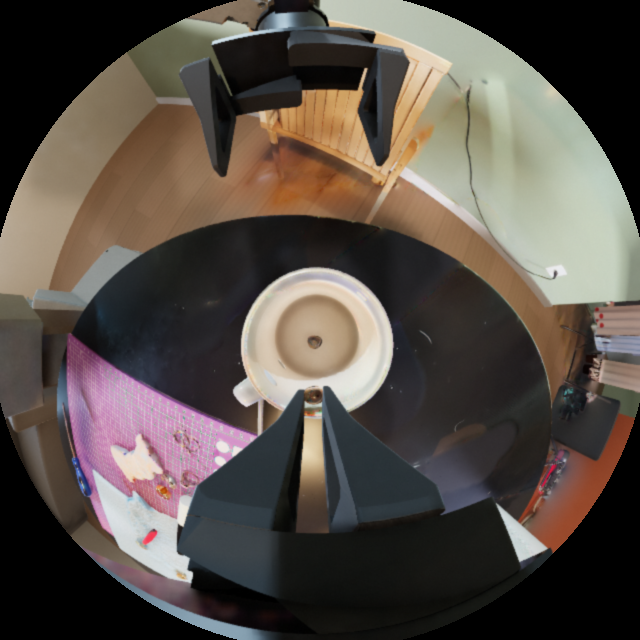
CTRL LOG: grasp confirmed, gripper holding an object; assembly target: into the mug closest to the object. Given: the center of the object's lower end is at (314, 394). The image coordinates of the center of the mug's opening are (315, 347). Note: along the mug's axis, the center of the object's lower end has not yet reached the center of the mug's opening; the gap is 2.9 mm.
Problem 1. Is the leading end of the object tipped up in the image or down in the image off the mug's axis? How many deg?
Can't tell exactly from this view: somewhere between 44° up and 9° down. I'd look again from closer, or from another side.
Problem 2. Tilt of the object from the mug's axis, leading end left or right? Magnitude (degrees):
Hard to tell from this view: somewhere between 41° left and 11° right. A closer look or another angle would help.
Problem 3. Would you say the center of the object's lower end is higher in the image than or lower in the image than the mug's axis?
Lower
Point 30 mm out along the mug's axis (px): (316, 358)
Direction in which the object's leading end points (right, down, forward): [-0.05, -0.40, 0.91]
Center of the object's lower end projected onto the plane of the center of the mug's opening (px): (314, 392)
